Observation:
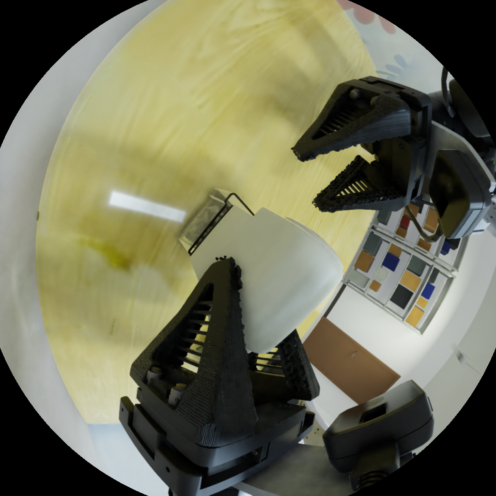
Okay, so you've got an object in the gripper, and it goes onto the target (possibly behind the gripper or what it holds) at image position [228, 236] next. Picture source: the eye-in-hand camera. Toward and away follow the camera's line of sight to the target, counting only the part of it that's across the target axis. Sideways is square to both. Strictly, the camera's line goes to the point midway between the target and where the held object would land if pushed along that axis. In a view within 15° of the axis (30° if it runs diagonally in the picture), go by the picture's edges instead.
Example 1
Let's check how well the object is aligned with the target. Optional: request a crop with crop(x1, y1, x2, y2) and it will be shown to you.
crop(170, 140, 380, 350)
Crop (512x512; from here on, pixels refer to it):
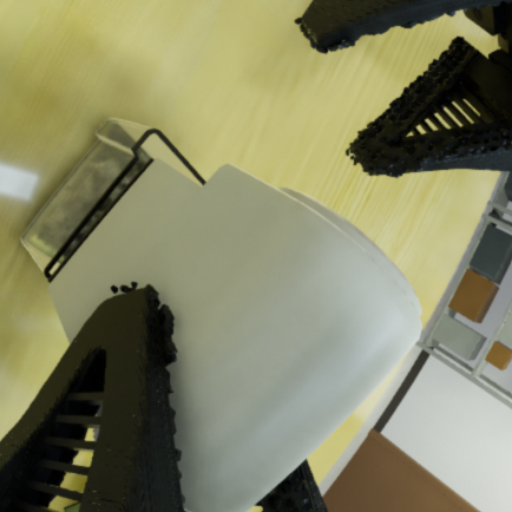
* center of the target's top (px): [142, 236]
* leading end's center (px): [152, 261]
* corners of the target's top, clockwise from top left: [155, 123], [230, 208], [133, 329], [34, 271]
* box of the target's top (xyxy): [34, 123, 230, 329]
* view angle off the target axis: 39°
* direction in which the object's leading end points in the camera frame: [-0.45, -0.45, 0.77]
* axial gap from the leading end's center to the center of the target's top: 8.8 mm
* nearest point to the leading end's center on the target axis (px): [156, 247]
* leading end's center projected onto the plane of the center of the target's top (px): [138, 249]

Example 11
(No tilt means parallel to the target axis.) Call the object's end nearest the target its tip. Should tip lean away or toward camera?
toward

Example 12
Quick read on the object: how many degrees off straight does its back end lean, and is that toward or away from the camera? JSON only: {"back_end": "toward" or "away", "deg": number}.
{"back_end": "toward", "deg": 6}

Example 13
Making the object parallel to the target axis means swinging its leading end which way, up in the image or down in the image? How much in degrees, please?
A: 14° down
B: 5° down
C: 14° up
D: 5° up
B

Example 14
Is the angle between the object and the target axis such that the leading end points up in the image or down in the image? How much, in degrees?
up, 5°
